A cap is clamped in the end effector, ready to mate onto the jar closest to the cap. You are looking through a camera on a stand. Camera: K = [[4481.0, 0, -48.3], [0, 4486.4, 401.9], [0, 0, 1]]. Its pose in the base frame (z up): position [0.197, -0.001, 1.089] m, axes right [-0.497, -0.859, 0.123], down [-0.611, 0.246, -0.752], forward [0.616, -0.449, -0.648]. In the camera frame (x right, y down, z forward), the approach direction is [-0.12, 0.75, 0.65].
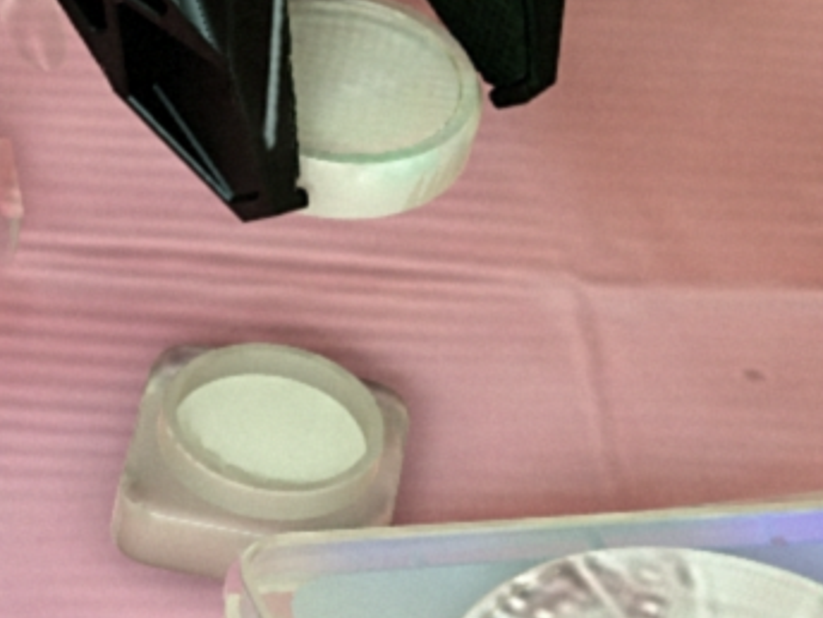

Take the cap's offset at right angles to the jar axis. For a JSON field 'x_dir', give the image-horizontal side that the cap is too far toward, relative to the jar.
left
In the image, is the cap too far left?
Yes
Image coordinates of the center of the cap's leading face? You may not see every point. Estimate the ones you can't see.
(328, 123)
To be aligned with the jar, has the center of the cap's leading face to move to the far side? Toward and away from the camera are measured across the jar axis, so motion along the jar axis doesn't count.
Yes
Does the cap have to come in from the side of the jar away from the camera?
No
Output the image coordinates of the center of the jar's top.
(275, 416)
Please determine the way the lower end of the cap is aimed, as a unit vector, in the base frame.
[0.01, -0.03, -1.00]
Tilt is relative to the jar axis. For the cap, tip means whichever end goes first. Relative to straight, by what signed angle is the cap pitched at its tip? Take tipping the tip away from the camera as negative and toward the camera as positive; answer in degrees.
-2°
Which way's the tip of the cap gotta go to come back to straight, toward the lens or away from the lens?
Toward
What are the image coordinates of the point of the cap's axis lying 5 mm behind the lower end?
(335, 85)
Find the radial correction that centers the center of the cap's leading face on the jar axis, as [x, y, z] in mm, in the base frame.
[4.3, -5.6, 0.0]
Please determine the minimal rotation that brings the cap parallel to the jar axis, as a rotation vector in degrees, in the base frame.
[2, 1, 0]
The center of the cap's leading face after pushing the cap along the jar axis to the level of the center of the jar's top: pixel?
(254, 453)
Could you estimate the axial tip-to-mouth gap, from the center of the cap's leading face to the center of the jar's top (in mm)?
45.7 mm
